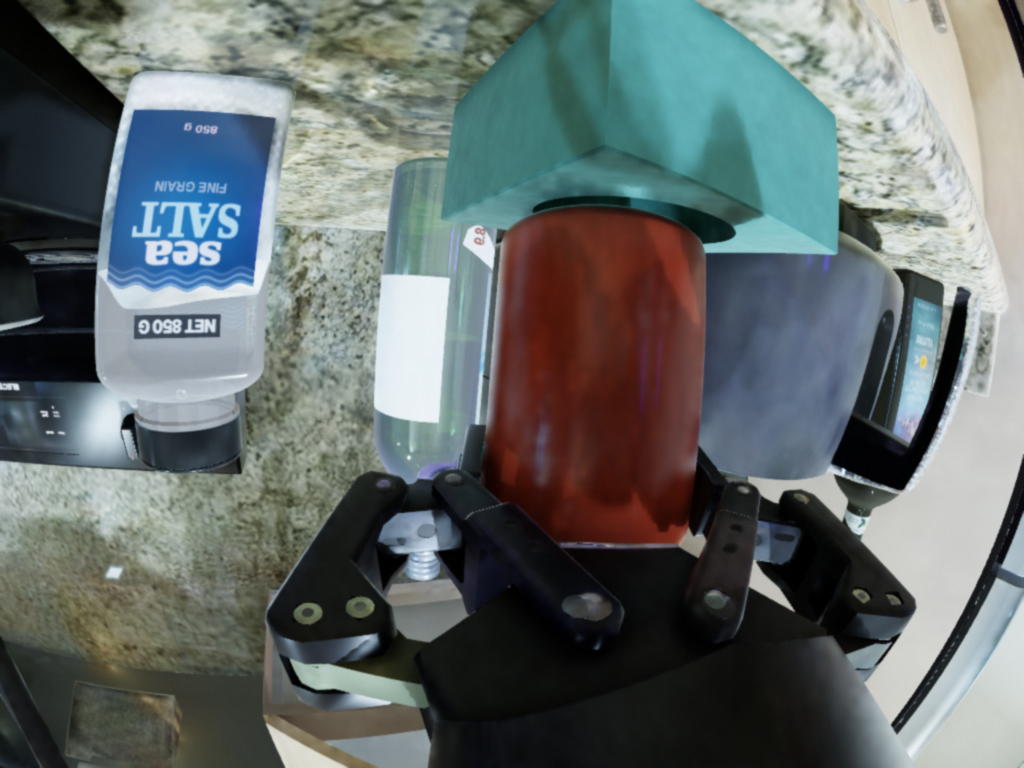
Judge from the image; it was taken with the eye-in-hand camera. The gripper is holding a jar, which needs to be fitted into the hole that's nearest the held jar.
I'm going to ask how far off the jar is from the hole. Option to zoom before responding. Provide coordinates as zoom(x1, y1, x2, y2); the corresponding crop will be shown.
zoom(360, 60, 930, 630)
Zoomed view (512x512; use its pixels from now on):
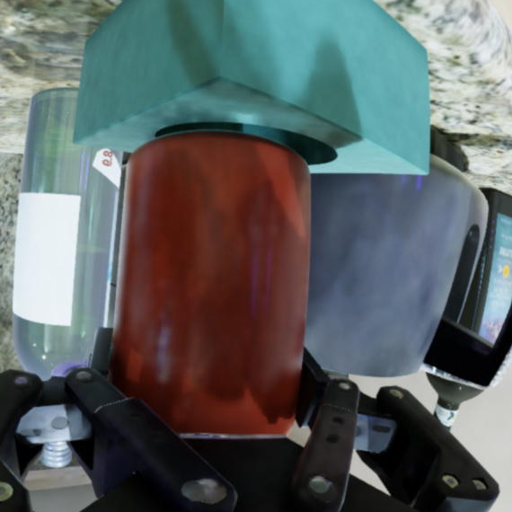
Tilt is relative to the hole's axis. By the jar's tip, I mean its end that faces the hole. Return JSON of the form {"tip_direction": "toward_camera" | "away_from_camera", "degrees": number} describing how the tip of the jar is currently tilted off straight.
{"tip_direction": "away_from_camera", "degrees": 11.2}
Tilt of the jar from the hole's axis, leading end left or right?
Left
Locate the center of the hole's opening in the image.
(246, 147)
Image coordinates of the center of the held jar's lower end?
(218, 163)
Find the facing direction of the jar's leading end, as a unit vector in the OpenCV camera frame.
[0.08, -1.00, 0.02]
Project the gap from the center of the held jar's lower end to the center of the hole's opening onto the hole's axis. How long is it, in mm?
8.0 mm
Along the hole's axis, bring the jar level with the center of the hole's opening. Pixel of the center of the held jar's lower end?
(220, 144)
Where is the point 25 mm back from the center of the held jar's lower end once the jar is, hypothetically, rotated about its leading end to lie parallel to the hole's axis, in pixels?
(212, 225)
